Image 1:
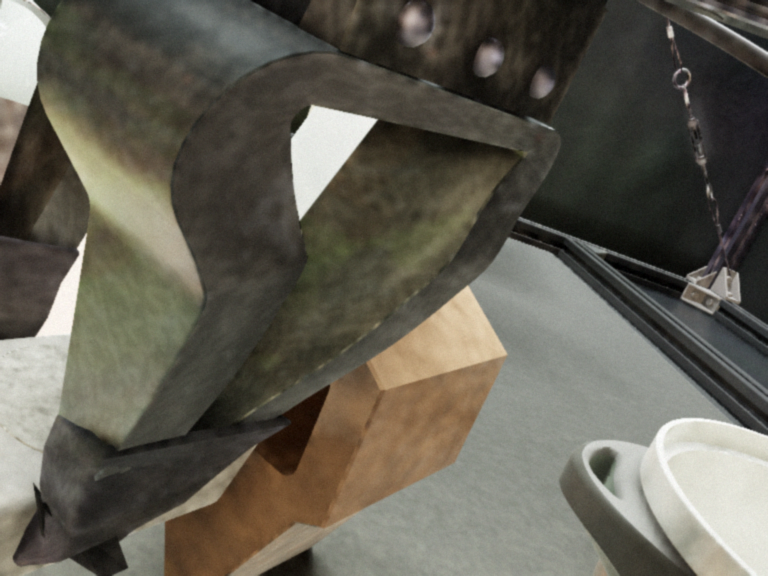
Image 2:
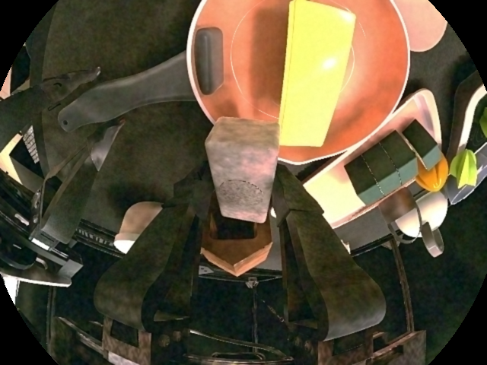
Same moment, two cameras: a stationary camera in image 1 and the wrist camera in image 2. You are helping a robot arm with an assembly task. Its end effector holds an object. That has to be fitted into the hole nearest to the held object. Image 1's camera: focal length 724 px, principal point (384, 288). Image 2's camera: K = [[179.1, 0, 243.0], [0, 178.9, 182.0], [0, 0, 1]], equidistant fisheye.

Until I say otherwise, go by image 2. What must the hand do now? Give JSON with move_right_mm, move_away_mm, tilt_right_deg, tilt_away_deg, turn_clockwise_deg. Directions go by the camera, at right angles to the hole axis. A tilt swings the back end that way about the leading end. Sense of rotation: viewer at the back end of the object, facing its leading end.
{"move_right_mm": -9.0, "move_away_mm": -11.0, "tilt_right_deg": 0, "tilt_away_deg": 0, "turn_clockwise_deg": -13}
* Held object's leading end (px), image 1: (202, 409)
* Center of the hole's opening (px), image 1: (254, 382)
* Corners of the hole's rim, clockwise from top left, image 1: (219, 288), (335, 375), (291, 482), (184, 388)
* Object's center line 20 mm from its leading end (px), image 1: (111, 430)
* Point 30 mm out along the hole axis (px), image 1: (109, 413)
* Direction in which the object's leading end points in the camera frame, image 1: [0.56, -0.04, 0.83]
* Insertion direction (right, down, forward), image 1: [0.56, -0.04, 0.83]
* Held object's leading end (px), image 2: (245, 207)
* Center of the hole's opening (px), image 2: (233, 223)
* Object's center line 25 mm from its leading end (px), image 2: (245, 185)
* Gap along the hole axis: 0.10 cm
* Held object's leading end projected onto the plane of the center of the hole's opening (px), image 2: (245, 208)
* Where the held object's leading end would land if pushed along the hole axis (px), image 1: (206, 408)
